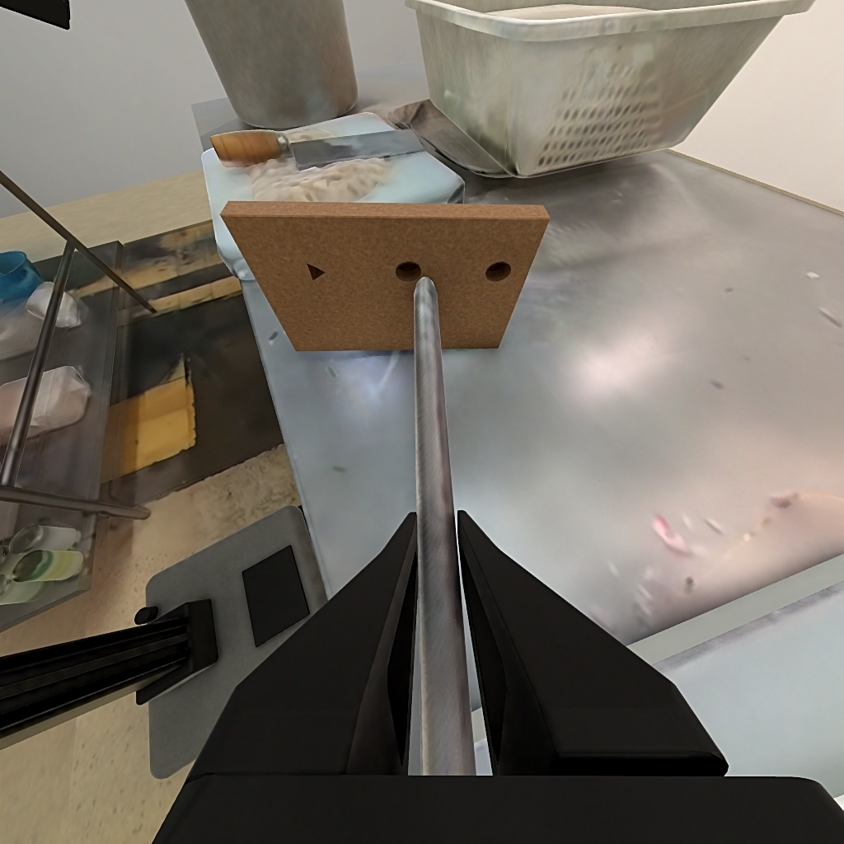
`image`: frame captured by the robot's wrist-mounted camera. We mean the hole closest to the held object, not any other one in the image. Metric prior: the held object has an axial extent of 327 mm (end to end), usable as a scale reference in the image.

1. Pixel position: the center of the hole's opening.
(408, 272)

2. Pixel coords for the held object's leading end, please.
(424, 279)

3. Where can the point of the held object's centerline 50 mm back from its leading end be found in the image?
(427, 340)

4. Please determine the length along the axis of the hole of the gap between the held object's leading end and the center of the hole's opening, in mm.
17 mm

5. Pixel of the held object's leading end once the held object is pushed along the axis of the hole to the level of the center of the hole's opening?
(423, 263)

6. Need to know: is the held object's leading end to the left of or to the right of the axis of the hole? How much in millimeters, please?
right, 11 mm

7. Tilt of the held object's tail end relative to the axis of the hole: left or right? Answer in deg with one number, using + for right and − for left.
-1

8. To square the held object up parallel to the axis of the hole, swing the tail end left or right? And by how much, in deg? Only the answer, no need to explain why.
right, 1°

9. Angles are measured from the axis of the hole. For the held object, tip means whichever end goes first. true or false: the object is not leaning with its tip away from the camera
true

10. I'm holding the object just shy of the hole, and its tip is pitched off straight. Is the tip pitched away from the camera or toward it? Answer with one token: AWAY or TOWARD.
TOWARD

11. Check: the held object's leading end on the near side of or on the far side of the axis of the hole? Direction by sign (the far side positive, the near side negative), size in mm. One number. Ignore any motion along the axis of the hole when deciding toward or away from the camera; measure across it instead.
-5

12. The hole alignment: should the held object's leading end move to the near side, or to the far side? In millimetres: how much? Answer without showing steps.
far side, 5 mm
